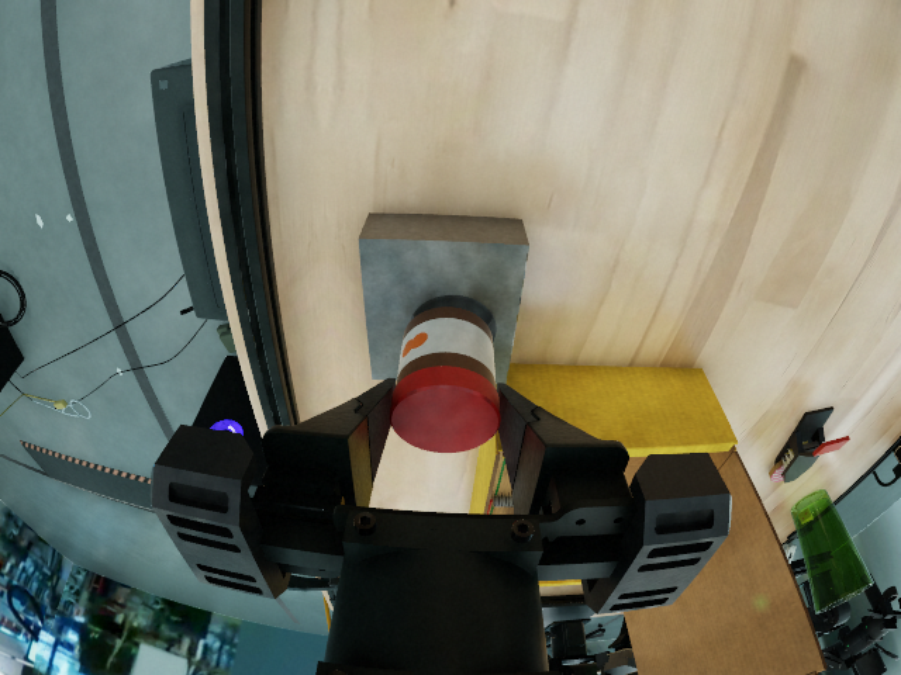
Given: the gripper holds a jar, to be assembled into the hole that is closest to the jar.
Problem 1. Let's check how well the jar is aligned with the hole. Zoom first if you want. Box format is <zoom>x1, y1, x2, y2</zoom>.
<zoom>300, 280, 520, 500</zoom>
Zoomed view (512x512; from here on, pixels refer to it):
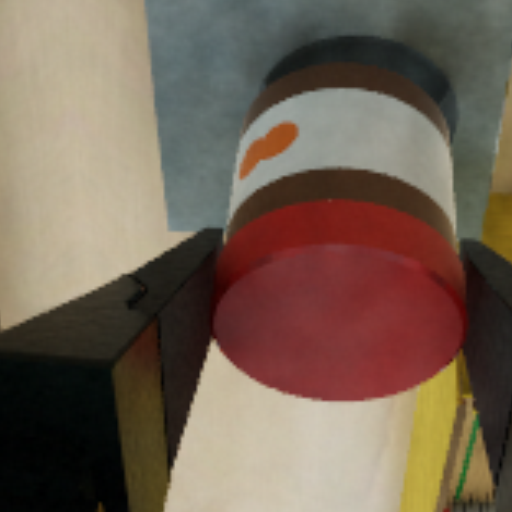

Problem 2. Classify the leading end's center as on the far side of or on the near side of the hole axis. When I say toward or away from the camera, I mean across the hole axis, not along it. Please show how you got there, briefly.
Leading end at (345, 138), hole at (356, 118)
Gap along the axis ≈ 9.4 mm
Pushed straight in, it lands at (345, 110)
Its miss has a component of 7.1 px to the near side
Scale that way ≈ 3.5 px/mm
Offset = 7.1 / 3.5 = 2.0 mm
Answer: near side

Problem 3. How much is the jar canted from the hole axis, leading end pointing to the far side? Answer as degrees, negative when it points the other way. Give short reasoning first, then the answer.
Leading end at (345, 138)
50 mm back along its center line: (338, 325)
If it were straight, that would be at (339, 321)
The difference has a component of 3.9 px to the far side
At about 3.5 px/mm, that's 3.9 / 3.5 = 1.1 mm
Its back end leans asin(1.1 / 50) = 1° that way, so its leading end points to the near side
Answer: -1

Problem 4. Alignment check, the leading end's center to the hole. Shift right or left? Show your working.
Leading end at (345, 138), hole at (356, 118)
Gap along the axis ≈ 9.4 mm
Pushed straight in, it lands at (345, 110)
Its miss has a component of 10.8 px left
Scale that way ≈ 4.56 px/mm
Offset = 10.8 / 4.56 = 2.4 mm
Answer: right
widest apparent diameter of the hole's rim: 203 px
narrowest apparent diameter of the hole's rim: 156 px
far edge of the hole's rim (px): (354, 191)
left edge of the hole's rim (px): (254, 115)
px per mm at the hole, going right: 4.5
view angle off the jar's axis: 42°
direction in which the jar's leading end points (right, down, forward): [0.02, -0.67, 0.75]
